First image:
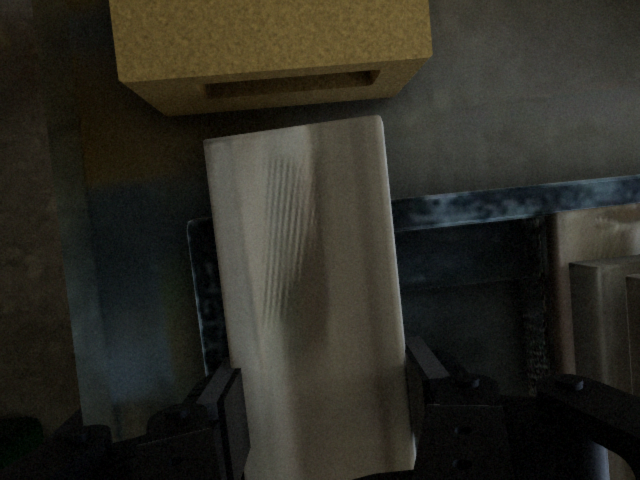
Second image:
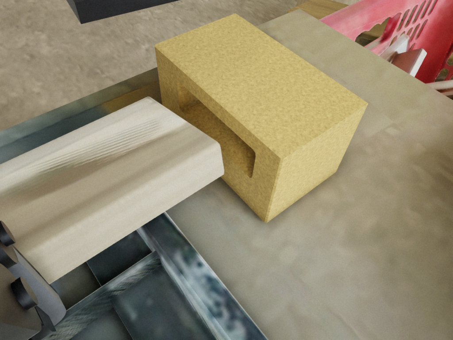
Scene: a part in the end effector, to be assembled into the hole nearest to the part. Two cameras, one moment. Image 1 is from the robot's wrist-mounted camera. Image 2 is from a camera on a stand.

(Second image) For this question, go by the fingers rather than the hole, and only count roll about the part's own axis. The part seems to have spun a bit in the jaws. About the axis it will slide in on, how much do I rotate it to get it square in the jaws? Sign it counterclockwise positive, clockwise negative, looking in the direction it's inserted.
-11°
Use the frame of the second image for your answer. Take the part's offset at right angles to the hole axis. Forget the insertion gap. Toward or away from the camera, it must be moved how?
Away from the camera
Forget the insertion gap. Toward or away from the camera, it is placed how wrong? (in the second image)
Too much toward the camera
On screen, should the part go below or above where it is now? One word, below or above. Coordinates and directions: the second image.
below
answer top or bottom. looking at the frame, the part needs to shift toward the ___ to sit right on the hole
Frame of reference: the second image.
bottom
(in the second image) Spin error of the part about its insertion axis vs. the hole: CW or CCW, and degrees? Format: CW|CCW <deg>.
CCW 14
